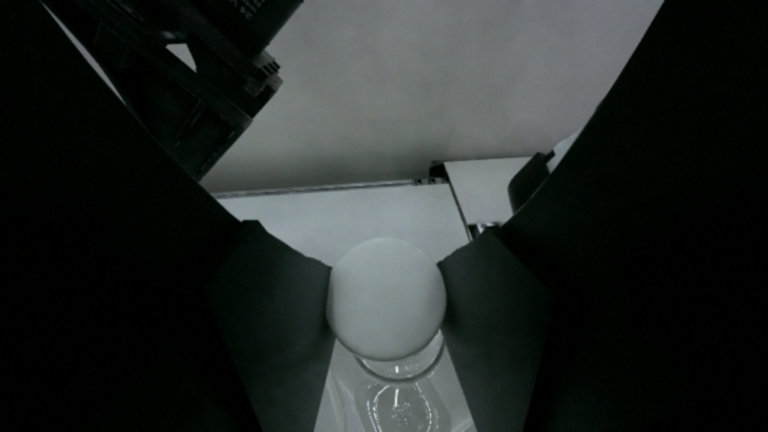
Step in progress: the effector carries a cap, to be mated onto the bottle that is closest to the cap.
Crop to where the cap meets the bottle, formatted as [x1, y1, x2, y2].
[270, 212, 490, 432]
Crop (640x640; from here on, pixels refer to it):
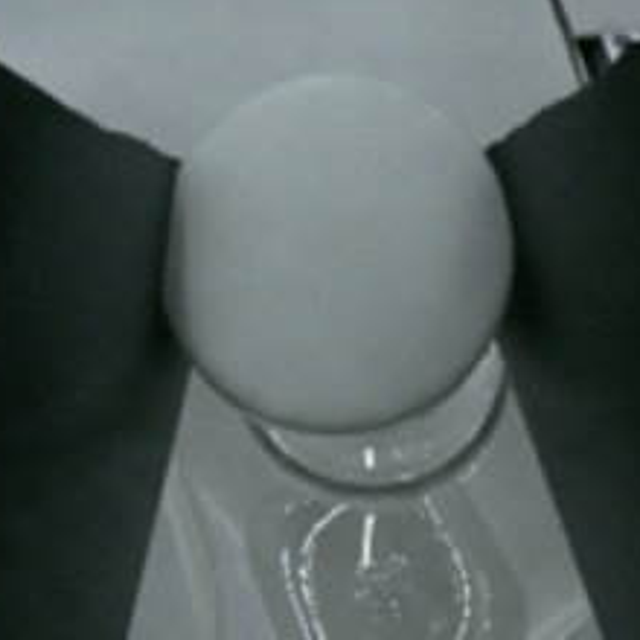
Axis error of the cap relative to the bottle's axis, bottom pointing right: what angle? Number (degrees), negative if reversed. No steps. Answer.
-1
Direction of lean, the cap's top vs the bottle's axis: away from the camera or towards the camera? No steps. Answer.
Towards
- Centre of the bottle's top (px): (367, 295)
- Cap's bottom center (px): (336, 258)
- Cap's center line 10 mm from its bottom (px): (334, 233)
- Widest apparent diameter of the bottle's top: 269 px
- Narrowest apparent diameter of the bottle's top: 262 px
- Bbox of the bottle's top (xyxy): [234, 180, 502, 445]
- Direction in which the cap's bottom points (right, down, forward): [0.02, 0.55, 0.83]
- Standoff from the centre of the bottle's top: 10.7 mm
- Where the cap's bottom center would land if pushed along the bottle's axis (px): (340, 296)
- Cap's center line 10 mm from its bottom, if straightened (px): (331, 215)
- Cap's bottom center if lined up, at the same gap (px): (365, 256)
